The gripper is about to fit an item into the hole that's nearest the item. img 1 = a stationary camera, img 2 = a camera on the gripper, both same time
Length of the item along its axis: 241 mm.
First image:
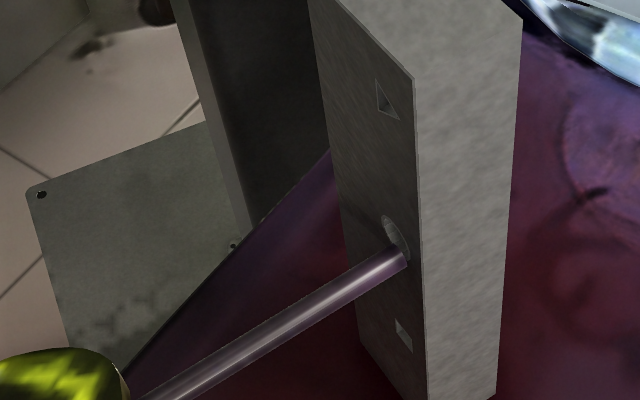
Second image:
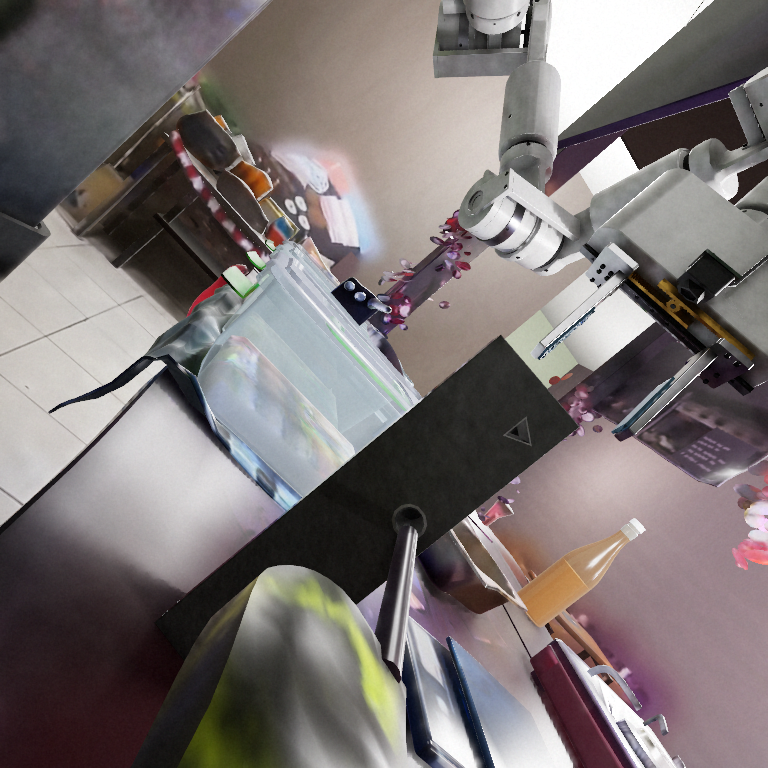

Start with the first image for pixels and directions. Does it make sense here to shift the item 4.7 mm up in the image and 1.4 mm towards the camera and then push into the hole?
Not yet. Swing the item's rear end 3 degrees up in the image, pivoting on its leading end. Then make that move, and slide it straight in.
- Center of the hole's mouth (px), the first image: (395, 237)
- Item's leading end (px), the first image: (399, 254)
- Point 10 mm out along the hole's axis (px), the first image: (366, 255)
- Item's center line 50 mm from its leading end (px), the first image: (250, 352)
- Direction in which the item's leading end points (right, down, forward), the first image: [0.82, -0.52, 0.23]
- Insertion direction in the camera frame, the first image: [0.85, -0.48, 0.24]
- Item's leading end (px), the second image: (407, 534)
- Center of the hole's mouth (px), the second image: (409, 522)
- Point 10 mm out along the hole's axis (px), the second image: (408, 529)
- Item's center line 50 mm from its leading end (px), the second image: (400, 594)
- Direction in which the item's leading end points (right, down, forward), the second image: [0.09, -0.06, 0.99]
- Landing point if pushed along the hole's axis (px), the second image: (407, 533)
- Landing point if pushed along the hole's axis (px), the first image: (402, 252)
